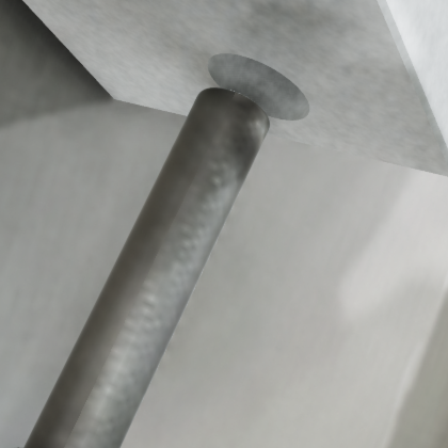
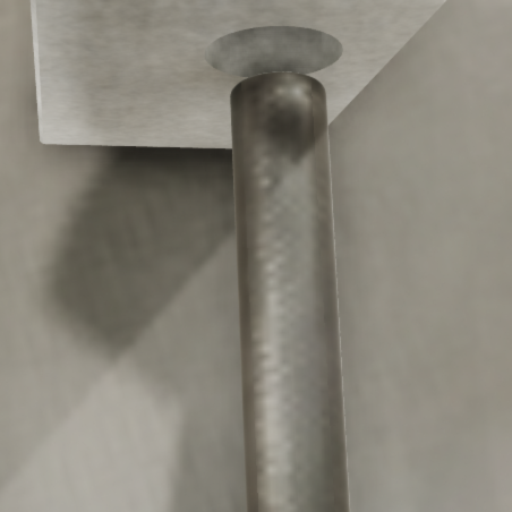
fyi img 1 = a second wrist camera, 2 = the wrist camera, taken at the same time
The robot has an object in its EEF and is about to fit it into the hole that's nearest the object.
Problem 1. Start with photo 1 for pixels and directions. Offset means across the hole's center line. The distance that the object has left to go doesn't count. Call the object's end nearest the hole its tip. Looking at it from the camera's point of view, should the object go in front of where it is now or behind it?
front
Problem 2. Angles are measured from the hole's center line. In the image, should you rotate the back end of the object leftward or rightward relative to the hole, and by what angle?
Leftward, 3°
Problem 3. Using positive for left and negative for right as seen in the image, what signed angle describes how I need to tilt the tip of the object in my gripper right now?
-3°
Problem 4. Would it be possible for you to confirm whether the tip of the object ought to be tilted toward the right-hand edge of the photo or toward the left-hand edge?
It ought to be tilted toward the right-hand edge.
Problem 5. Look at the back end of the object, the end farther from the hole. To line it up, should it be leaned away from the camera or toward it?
Away
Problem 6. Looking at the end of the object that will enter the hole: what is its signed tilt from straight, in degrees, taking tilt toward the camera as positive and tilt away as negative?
-4°
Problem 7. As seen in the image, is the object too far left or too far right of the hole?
Too far left
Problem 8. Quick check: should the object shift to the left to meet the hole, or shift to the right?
It should shift to the right.
